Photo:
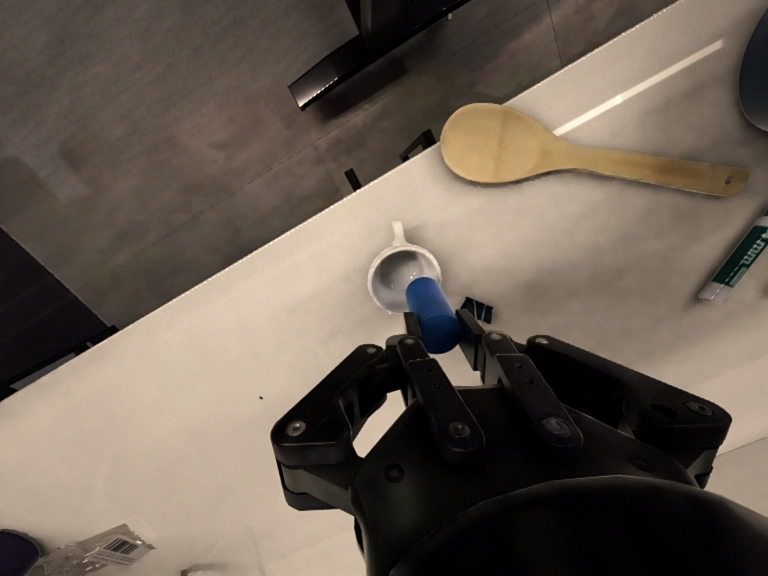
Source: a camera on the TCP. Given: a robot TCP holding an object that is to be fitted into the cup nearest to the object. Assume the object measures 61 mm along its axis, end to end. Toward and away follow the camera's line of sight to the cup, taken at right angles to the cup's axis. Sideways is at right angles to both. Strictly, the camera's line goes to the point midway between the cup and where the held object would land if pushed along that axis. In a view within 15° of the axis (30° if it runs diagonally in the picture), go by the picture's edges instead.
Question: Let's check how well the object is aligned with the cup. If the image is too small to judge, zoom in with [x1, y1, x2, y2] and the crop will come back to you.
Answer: [340, 180, 520, 360]
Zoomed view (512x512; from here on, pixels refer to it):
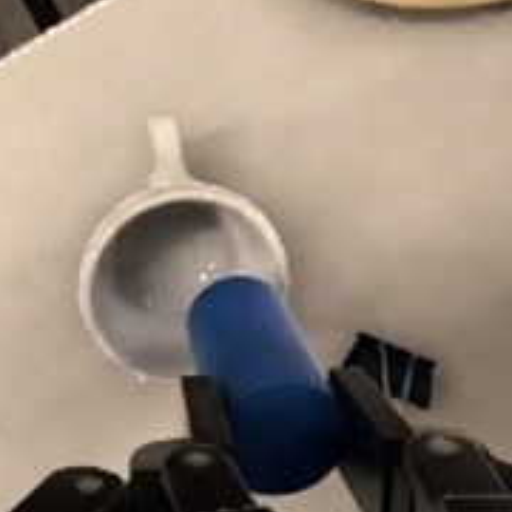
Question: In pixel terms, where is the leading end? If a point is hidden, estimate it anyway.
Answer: (236,322)
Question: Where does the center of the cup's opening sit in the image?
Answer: (186,294)
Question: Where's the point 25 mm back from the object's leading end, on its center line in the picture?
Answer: (251,363)
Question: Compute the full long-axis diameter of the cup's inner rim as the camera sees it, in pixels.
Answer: 192
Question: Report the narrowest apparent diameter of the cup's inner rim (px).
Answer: 176
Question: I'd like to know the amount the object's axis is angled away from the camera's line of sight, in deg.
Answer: 26.5
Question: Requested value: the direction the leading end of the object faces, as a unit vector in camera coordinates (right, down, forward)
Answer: [-0.02, -0.40, 0.92]
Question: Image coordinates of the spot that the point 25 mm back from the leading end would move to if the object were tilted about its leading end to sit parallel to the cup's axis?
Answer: (255,357)
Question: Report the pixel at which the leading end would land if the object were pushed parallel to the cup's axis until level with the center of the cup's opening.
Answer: (231,312)
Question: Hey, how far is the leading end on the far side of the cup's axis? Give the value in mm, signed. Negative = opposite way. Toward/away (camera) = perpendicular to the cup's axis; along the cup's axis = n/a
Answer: 11
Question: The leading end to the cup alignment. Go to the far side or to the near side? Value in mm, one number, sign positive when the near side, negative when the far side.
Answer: 11
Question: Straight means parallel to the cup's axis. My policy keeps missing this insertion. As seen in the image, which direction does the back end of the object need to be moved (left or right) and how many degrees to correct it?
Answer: Right, 3.7 degrees
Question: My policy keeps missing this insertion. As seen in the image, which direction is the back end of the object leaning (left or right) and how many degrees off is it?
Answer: Left, 3.7 degrees
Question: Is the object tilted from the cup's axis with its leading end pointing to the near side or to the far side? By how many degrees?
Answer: 1.9° to the near side
